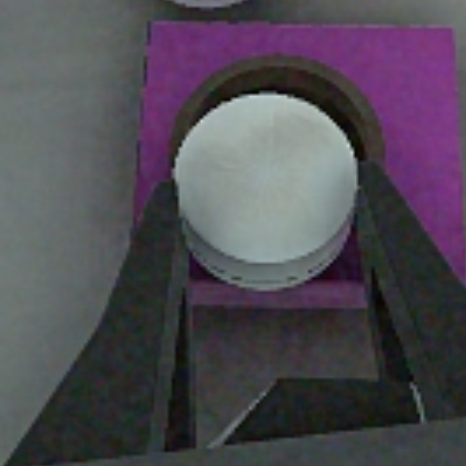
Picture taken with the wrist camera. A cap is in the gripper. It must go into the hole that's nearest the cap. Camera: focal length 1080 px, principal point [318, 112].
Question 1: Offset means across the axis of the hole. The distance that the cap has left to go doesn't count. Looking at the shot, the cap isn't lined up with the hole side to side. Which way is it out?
Left

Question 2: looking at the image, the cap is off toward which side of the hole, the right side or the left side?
the left side

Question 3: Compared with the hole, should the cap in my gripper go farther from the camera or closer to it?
It should go farther from the camera.
